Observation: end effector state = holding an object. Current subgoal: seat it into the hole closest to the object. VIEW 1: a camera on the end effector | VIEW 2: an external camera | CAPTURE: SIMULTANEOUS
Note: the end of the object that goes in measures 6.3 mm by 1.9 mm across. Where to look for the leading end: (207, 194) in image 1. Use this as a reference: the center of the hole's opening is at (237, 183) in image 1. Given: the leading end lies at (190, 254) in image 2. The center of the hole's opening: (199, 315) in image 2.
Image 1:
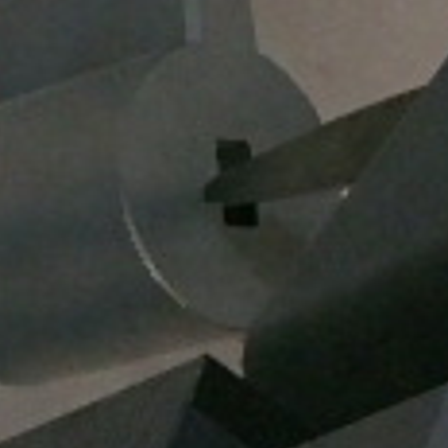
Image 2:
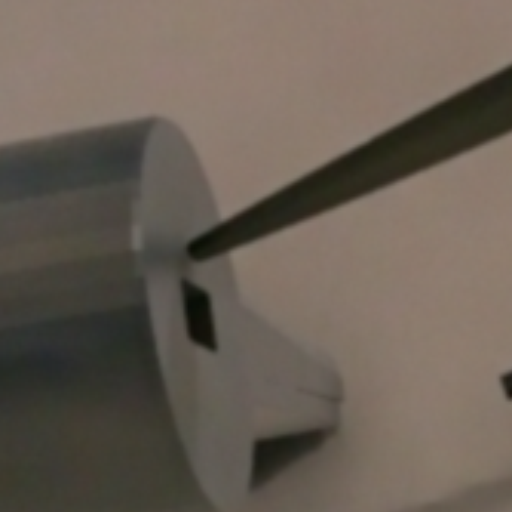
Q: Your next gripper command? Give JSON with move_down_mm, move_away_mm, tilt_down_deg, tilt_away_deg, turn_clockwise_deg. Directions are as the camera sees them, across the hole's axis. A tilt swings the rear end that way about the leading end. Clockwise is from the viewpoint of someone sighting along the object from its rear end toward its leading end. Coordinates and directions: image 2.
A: {"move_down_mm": 4.6, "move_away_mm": 0.6, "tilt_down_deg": 15, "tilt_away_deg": 1, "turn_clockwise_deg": -13}
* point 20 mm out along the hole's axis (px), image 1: (377, 142)
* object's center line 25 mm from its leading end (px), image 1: (333, 156)
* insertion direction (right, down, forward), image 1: [-0.80, 0.21, 0.56]
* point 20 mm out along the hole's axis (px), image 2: (458, 269)
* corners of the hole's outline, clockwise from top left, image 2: (179, 275), (209, 292), (218, 355), (187, 340)
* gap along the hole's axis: 0.3 mm
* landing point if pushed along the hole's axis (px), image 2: (186, 255)
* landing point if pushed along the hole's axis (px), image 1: (205, 194)
